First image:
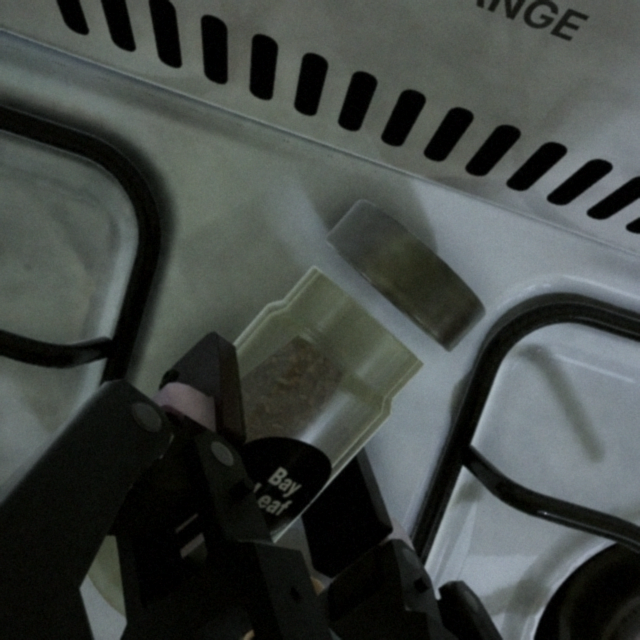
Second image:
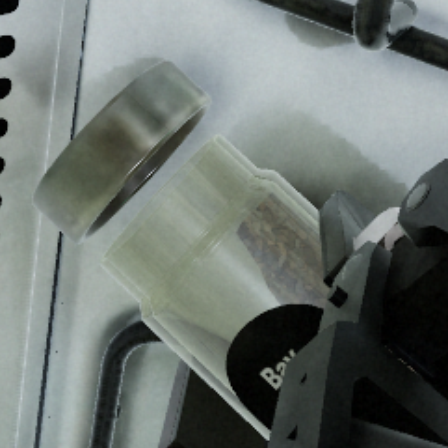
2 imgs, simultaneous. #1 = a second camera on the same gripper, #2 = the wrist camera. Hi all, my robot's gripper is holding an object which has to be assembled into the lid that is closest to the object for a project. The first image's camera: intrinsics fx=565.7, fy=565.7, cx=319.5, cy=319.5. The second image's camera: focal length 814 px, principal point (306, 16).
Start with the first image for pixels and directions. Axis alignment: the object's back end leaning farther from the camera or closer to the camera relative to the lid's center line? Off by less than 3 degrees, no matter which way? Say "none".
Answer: none
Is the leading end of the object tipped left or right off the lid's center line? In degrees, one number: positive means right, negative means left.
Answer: -0.9
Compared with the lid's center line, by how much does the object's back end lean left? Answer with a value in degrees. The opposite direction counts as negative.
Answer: -0.9
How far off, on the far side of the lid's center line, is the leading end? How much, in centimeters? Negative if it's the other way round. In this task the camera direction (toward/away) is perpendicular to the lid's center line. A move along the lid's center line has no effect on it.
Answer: -0.3
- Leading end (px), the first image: (369, 314)
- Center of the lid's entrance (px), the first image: (385, 296)
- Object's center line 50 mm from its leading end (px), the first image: (242, 456)
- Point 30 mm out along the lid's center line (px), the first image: (308, 380)
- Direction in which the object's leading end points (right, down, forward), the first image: [0.66, -0.75, -0.08]
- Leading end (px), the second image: (160, 196)
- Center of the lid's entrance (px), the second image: (147, 171)
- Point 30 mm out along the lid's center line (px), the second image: (245, 261)
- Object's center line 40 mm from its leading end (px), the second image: (294, 320)
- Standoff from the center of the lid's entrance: 0.6 cm
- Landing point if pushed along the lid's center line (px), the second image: (140, 178)
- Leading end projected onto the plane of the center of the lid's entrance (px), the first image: (385, 296)
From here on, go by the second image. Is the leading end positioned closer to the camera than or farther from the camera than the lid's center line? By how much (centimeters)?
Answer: Closer, 0.2 cm
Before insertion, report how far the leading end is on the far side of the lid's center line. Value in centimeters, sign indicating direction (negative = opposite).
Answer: -0.2
